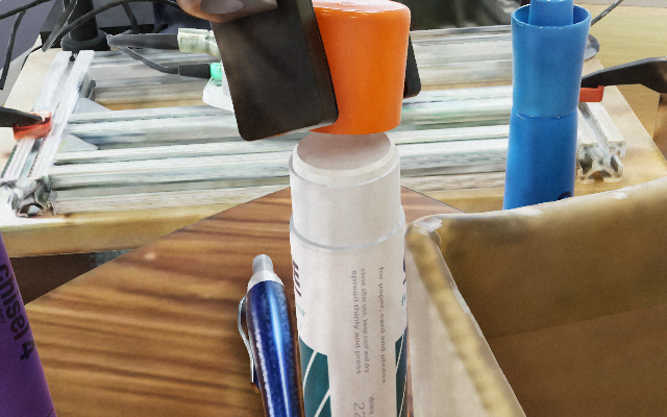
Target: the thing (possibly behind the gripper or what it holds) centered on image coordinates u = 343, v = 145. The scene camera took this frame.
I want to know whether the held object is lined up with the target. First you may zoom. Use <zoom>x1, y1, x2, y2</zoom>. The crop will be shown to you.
<zoom>210, 0, 480, 270</zoom>
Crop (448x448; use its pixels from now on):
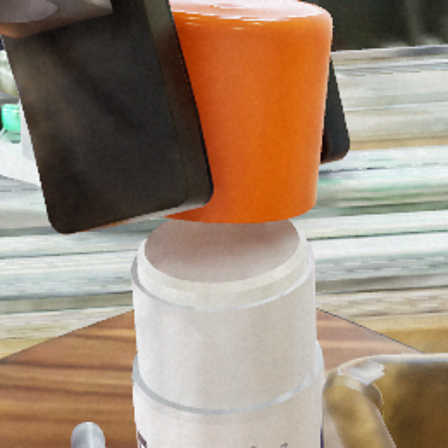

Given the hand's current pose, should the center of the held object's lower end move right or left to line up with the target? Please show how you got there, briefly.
Lower end at (212, 197), target at (221, 241)
Gap along the axis ≈ 5.3 mm
Pushed straight on, it lands at (214, 232)
Its miss has a component of 6.7 px left
Scale that way ≈ 7.47 px/mm
Offset = 6.7 / 7.47 = 0.9 mm
Final answer: right

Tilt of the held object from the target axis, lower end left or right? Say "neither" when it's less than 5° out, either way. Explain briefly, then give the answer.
Lower end at (212, 197)
20 mm back along its center line: (222, 45)
If it were straight, that would be at (203, 54)
The difference has a component of 19.5 px right
At about 7.84 px/mm, that's 19.5 / 7.84 = 2.5 mm
Its tail end leans asin(2.5 / 20) = 7° that way, so its lower end points left
Final answer: left

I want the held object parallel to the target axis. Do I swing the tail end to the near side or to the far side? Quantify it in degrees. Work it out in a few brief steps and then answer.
If it were straight, the held object would be seen about 63° from end-on
It's seen about 76° from end-on
Its tail end leans 76 - 63 = 13° to the far side, so its lower end points to the near side
Final answer: 13° to the near side

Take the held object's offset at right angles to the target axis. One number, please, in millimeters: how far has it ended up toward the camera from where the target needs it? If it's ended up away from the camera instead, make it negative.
-2.6 mm

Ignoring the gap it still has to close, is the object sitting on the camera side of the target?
No

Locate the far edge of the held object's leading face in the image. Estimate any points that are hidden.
(208, 172)

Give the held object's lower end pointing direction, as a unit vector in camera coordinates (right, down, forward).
[-0.06, 0.94, 0.33]
